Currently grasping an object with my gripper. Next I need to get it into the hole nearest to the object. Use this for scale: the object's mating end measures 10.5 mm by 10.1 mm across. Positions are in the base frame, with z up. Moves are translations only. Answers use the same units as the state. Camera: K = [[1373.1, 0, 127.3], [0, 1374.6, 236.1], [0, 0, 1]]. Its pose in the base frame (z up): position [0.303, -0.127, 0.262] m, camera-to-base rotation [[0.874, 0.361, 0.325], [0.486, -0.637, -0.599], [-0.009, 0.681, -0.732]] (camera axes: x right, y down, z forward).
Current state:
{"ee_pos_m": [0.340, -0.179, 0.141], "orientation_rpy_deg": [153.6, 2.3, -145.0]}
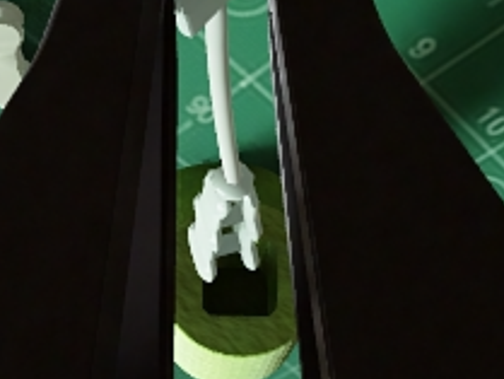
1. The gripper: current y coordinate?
-0.179 m
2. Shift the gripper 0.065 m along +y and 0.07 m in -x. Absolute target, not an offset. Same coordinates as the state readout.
[0.270, -0.114, 0.141]
